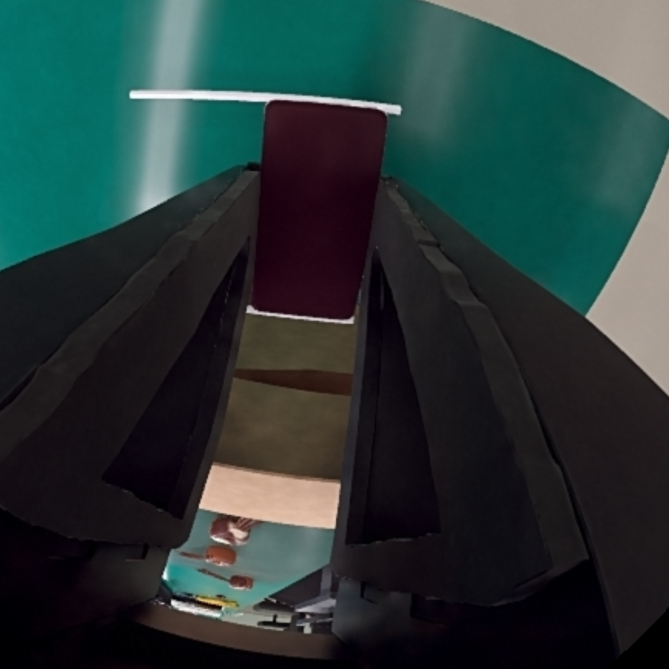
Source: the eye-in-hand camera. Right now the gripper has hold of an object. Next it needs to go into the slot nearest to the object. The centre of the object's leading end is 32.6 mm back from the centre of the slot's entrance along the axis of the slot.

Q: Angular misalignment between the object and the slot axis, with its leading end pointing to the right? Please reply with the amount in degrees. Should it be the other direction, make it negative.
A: 0
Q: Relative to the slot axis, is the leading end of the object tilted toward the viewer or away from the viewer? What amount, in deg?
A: Toward, 12°
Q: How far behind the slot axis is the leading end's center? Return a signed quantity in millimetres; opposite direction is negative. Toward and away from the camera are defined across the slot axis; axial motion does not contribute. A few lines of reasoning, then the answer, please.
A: Leading end at (245, 312), slot at (304, 379)
Gap along the axis ≈ 32.6 mm
Pushed straight in, it lands at (242, 403)
Its miss has a component of 30.9 px toward the viewer
Scale that way ≈ 2.85 px/mm
Offset = 30.9 / 2.85 = 10.8 mm
=> -10.8
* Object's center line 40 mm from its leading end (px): (260, 114)
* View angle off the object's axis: 61°
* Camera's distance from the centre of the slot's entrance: 11.4 cm
